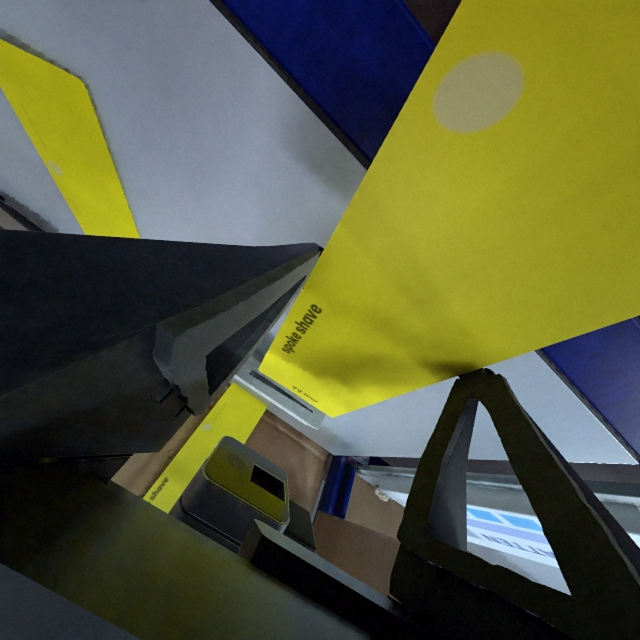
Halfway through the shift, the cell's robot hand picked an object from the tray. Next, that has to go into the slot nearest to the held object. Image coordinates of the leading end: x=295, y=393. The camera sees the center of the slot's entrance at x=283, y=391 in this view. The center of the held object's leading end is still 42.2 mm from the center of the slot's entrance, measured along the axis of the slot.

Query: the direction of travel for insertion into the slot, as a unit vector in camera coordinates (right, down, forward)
[-0.42, 0.27, 0.87]
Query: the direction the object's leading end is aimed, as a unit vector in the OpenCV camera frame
[-0.40, 0.49, 0.77]
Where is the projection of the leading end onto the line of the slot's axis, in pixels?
x=296, y=392
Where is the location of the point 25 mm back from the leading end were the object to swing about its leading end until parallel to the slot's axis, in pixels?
x=306, y=395
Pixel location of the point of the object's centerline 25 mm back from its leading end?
x=305, y=386
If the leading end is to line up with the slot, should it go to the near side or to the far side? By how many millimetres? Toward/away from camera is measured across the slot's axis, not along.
1.2 mm to the far side
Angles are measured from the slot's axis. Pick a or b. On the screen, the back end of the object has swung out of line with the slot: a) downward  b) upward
b
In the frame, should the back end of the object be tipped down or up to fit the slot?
down
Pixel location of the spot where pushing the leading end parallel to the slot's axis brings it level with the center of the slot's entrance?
x=282, y=392
